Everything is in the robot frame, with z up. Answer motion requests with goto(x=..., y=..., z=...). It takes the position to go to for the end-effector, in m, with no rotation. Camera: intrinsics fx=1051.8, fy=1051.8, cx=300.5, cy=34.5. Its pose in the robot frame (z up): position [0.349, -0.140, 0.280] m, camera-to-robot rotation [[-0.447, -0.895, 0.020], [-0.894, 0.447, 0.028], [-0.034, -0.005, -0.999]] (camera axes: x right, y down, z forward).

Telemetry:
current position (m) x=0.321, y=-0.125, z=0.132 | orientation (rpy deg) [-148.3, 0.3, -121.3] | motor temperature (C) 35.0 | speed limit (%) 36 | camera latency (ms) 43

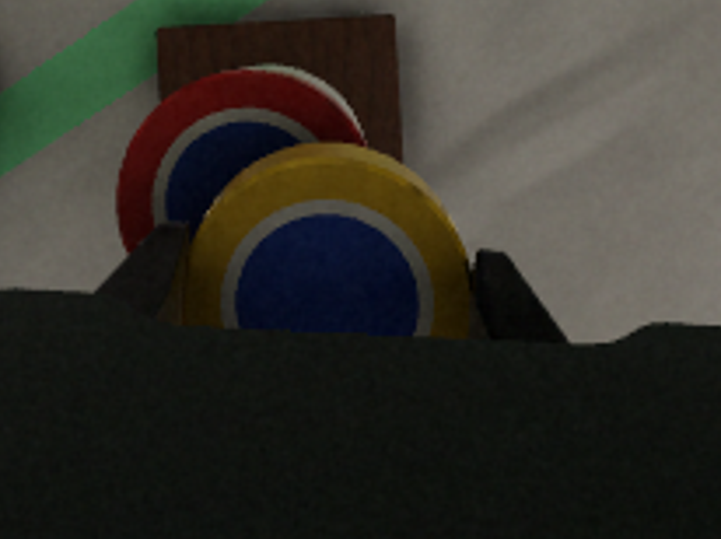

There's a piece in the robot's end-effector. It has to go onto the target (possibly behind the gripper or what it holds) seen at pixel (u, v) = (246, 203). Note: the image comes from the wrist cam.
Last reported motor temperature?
35.0 C
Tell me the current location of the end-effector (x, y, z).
x=0.321, y=-0.125, z=0.132
